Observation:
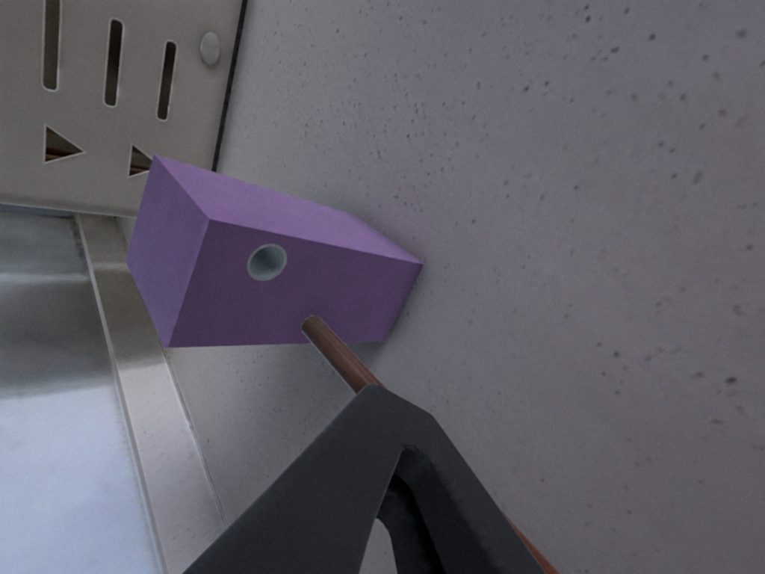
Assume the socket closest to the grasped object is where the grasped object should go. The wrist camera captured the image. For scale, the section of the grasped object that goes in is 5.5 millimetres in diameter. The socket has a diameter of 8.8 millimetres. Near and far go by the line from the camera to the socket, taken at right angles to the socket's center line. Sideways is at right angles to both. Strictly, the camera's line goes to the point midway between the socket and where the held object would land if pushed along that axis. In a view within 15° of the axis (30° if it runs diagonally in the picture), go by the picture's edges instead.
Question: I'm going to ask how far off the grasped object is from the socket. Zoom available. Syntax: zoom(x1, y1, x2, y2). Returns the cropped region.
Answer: zoom(190, 200, 370, 380)
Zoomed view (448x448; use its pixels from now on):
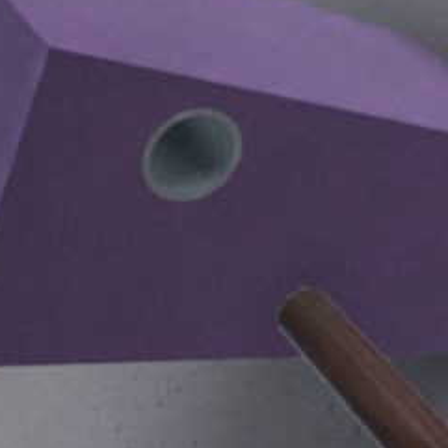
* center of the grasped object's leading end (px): (295, 303)
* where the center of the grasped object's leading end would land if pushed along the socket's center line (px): (189, 182)
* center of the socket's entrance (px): (193, 155)
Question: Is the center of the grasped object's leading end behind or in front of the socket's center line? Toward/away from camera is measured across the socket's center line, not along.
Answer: behind
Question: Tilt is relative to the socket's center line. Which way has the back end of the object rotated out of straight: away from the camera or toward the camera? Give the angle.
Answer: Away from the camera, 14.0°
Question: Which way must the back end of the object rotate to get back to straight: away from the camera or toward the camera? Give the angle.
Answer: Toward the camera, 14.0°
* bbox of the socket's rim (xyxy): [150, 115, 234, 194]
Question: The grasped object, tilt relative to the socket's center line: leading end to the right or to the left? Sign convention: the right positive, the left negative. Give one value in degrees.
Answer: -0.1
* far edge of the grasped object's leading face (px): (304, 312)
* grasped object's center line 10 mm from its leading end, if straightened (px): (357, 373)
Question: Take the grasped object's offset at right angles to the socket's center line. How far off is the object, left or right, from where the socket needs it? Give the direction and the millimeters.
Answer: 2.1 mm left
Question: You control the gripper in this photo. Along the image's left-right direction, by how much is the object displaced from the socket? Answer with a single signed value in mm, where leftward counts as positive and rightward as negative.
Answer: +2.1 mm
